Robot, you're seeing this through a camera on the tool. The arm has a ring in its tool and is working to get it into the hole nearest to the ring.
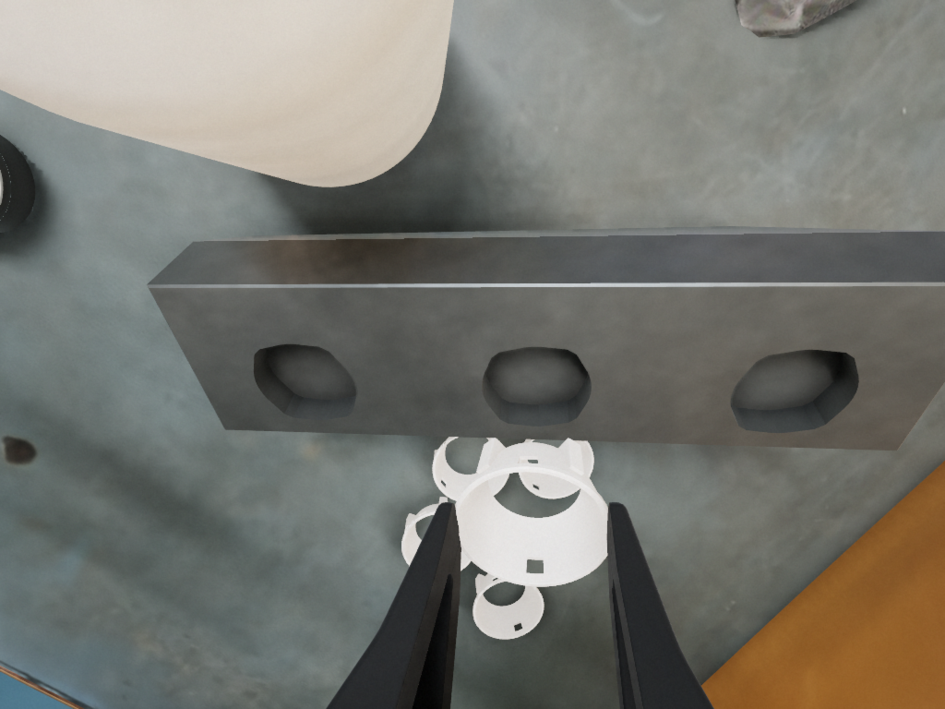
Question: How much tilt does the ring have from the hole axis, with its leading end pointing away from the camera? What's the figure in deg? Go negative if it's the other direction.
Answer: 13
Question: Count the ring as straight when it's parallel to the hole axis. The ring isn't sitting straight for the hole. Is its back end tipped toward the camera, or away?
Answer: Toward
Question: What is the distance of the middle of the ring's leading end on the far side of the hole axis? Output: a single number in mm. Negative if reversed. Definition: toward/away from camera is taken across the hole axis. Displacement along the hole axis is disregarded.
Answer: 0.2
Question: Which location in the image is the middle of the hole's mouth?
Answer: [535, 389]
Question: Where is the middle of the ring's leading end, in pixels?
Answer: [534, 483]
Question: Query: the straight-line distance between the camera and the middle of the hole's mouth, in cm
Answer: 17.0 cm
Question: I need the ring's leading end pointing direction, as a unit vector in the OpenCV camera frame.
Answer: [0.14, -0.45, 0.88]
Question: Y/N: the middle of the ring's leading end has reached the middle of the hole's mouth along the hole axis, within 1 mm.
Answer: no
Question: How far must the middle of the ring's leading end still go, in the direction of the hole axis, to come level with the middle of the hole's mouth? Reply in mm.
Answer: 36.6 mm
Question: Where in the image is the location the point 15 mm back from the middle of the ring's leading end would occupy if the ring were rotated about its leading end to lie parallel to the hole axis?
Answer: [533, 533]
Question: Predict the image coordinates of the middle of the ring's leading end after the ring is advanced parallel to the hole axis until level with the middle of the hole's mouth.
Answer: [534, 389]
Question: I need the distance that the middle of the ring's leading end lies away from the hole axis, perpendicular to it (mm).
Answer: 0.4 mm
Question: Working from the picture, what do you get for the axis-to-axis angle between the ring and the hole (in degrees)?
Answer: 13°
